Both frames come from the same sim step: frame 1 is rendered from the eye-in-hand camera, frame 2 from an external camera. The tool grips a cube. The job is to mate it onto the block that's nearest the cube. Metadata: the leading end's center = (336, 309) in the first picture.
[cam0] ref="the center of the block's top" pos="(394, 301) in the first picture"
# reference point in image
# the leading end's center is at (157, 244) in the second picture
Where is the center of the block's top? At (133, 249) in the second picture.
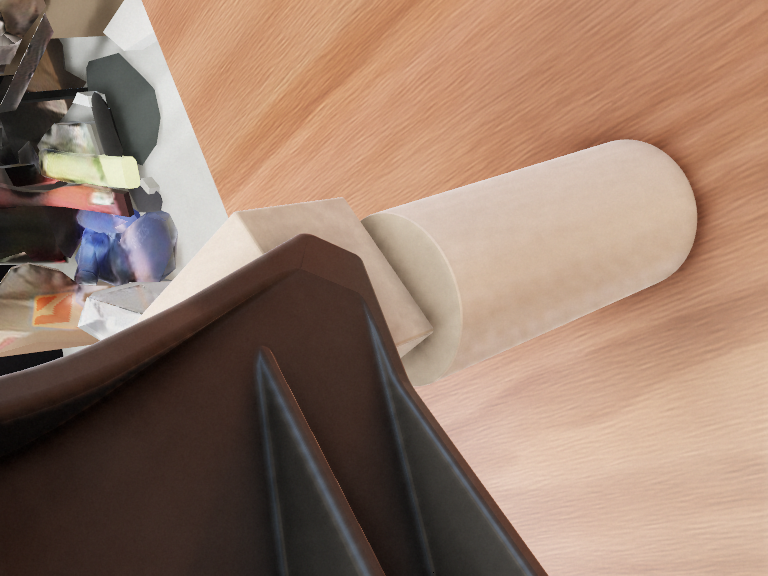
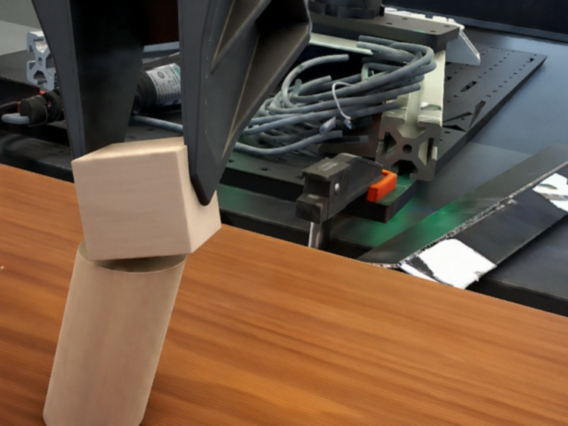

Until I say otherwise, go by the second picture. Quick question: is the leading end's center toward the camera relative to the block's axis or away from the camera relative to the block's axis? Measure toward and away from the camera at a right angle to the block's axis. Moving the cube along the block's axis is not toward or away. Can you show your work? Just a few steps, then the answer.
The second picture: leading end at (157, 244), block at (133, 249)
The first picture: leading end at (336, 309), block at (394, 301)
Let g be the gap along the axis, d the offset away from the second picture's camera, and s the offset to the right in the second picture
s ≈ 6.9 mm
In the second picture it looks 1.6 mm out along the axis: 0.92 g + 0.4 d - 0.01 s = 1.6
In the first picture it looks -1.8 mm across the axis (down is positive): 0.79 d + 0.61 s = -1.8
Solving: g = 5.1 mm, d = -7.6 mm
Answer: toward
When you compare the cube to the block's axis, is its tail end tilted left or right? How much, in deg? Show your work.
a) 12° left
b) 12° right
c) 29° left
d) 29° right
Leading end at (157, 244)
20 mm back along its center line: (146, 175)
If it were straight, that would be at (161, 178)
The difference has a component of 15.4 px left
At about 3.64 px/mm, that's 15.4 / 3.64 = 4.2 mm
Its tail end leans asin(4.2 / 20) = 12° that way, so its leading end points right
Answer: a
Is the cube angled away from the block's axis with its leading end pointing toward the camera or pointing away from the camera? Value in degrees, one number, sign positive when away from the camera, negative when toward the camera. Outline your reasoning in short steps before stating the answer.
If it were straight, the cube would be seen about 67° from end-on
It's seen about 77° from end-on
Its tail end leans 77 - 67 = 10° away from the camera, so its leading end points toward the camera
Answer: -10
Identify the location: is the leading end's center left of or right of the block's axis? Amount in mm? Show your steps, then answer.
Leading end at (157, 244), block at (133, 249)
Gap along the axis ≈ 5.1 mm
Pushed straight on, it lands at (156, 261)
Its miss has a component of 24.3 px right
Scale that way ≈ 3.5 px/mm
Offset = 24.3 / 3.5 = 6.9 mm
Answer: 6.9 mm right
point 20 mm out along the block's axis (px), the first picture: (304, 330)
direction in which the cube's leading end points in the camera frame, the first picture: [0.53, -0.17, 0.83]
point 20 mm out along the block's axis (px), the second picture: (136, 184)
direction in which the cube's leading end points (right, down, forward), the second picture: [0.13, 0.97, 0.21]
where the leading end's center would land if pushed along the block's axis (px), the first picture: (357, 302)
